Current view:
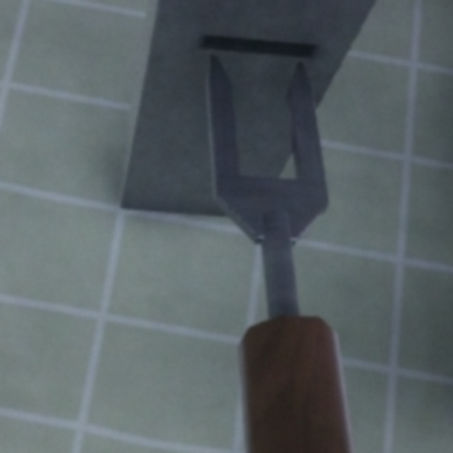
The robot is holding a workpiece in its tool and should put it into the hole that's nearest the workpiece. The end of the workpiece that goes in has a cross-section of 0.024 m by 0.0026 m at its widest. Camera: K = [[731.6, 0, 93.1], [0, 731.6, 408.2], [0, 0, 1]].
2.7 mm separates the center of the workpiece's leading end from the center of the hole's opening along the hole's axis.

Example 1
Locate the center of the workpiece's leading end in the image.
(256, 62)

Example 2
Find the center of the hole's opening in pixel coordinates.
(258, 46)

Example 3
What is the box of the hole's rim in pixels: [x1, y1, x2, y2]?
[201, 35, 315, 57]

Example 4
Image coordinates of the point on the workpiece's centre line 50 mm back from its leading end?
(275, 238)

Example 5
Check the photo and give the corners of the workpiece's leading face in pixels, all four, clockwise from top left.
(209, 53), (305, 61), (301, 71), (207, 63)

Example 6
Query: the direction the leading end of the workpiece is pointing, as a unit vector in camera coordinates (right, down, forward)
[0.01, -0.91, 0.42]

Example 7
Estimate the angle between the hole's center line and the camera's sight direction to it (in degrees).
49 degrees

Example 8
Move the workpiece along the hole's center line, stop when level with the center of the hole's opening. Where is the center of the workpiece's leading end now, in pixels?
(256, 52)

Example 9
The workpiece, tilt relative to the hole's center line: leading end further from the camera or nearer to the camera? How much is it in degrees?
Further, 9 degrees

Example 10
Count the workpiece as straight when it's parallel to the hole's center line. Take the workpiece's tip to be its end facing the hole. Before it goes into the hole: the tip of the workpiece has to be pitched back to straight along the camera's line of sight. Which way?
Toward the lens

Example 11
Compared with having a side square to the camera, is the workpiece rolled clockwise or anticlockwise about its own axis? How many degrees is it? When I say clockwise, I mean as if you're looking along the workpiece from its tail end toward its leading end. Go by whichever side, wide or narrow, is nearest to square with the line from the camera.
Clockwise, 21 degrees

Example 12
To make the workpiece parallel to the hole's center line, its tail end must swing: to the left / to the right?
Left

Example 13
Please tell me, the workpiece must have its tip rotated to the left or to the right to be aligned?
To the right.

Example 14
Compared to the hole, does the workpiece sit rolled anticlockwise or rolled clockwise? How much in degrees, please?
Clockwise, 1 degree

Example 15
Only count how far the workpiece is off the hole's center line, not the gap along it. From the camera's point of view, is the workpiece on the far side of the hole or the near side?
The far side

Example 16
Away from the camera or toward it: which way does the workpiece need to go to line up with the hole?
toward
